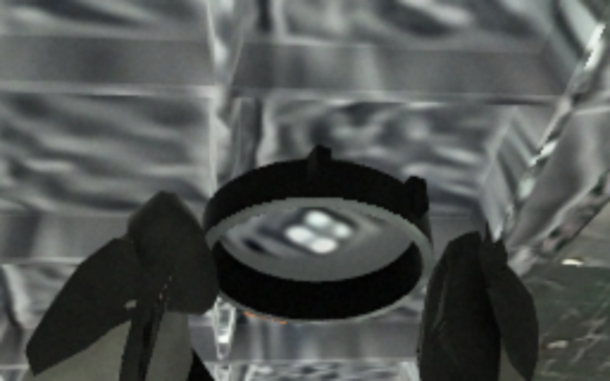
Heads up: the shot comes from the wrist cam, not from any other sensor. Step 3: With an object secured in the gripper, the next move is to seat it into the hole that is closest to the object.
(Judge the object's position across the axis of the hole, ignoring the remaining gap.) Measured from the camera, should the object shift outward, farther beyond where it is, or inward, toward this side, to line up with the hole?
Outward
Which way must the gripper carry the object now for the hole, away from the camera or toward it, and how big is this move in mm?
Away from the camera, 5.9 mm.
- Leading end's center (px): [315, 220]
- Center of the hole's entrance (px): [376, 189]
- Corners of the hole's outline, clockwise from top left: [230, 97], [558, 105], [483, 256], [229, 256]
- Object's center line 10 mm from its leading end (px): [315, 261]
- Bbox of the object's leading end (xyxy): [210, 152, 421, 274]
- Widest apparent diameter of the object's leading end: 210 px
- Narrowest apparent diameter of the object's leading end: 122 px
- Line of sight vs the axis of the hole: 52°
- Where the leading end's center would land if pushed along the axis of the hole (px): [312, 180]
